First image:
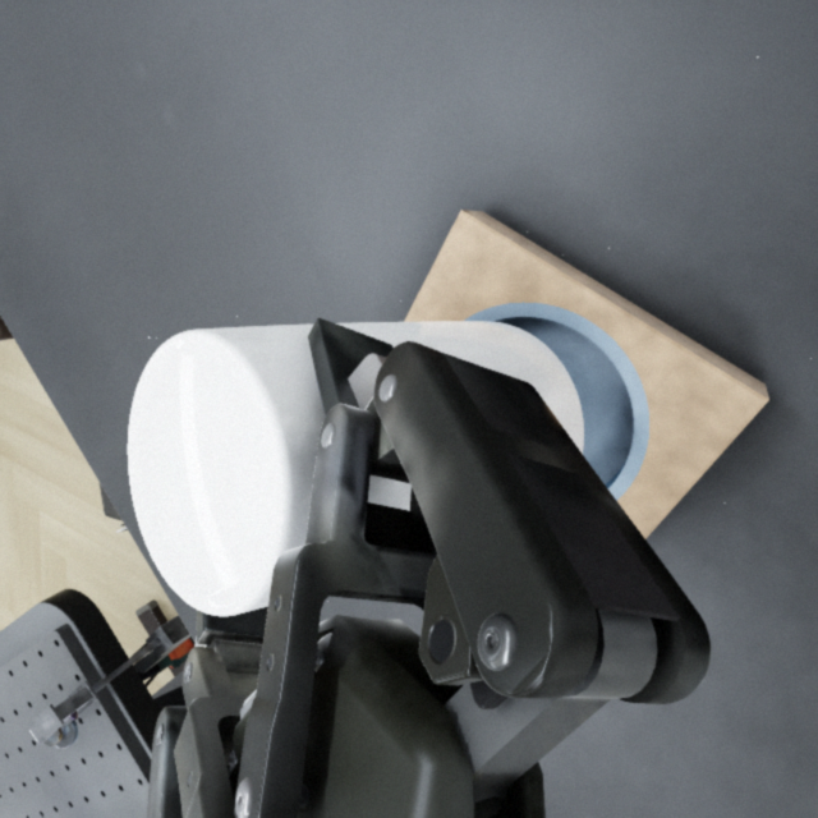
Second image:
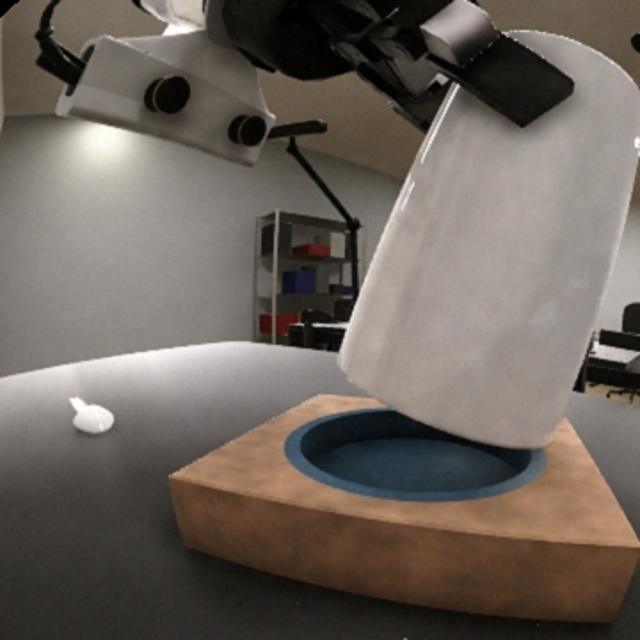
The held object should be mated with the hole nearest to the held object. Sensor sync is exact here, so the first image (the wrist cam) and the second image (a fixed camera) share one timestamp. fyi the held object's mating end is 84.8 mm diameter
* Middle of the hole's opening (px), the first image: x=524, y=421
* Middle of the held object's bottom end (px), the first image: x=484, y=428
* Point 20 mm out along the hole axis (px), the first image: x=509, y=434
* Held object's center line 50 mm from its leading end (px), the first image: x=403, y=441
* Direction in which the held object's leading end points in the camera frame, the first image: [0.64, -0.06, 0.77]
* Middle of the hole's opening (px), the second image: x=416, y=440
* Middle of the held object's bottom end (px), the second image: x=446, y=393
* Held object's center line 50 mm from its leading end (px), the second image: x=494, y=265
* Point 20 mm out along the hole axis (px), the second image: x=418, y=388
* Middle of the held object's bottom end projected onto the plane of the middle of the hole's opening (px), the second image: x=443, y=439
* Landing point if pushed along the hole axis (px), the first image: x=499, y=416
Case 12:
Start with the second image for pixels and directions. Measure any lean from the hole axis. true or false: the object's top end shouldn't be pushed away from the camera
false
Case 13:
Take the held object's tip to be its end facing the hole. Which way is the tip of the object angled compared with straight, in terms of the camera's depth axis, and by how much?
Away from the camera, 3°
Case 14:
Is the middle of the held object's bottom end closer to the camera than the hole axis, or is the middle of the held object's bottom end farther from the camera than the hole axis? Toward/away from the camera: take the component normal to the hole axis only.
Farther
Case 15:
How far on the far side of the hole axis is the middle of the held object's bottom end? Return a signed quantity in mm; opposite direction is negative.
+3.6
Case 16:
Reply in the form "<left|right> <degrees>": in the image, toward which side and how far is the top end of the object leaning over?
right 16
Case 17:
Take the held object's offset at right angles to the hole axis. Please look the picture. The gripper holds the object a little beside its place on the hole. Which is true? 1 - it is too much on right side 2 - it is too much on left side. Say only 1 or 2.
1
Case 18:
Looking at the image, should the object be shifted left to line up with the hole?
Yes
